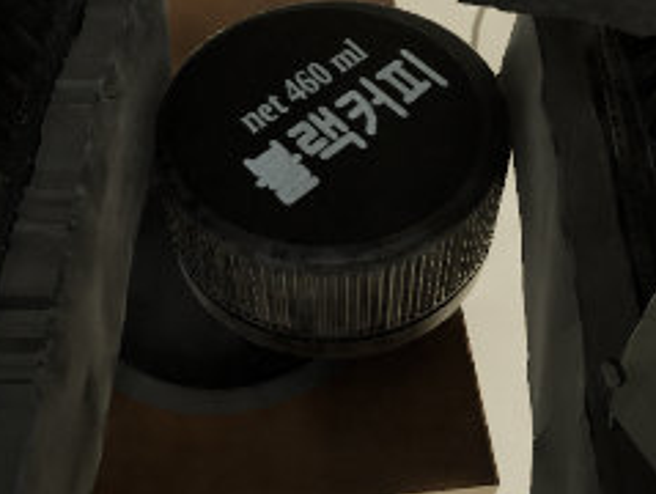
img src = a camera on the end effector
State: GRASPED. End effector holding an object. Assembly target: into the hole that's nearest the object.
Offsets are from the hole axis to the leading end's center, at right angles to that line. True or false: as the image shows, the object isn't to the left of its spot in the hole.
True
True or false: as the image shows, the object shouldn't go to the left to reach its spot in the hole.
False
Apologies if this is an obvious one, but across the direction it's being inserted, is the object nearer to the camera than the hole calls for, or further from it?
nearer
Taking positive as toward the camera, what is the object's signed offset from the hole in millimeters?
+1.3 mm
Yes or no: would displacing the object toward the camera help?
No
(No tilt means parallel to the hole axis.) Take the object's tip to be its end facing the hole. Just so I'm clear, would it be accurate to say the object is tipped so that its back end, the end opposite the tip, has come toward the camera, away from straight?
No
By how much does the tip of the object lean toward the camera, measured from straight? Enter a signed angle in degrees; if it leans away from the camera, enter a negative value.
4°
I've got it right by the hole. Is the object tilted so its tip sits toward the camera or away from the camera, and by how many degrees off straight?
Tip toward the camera, 4°
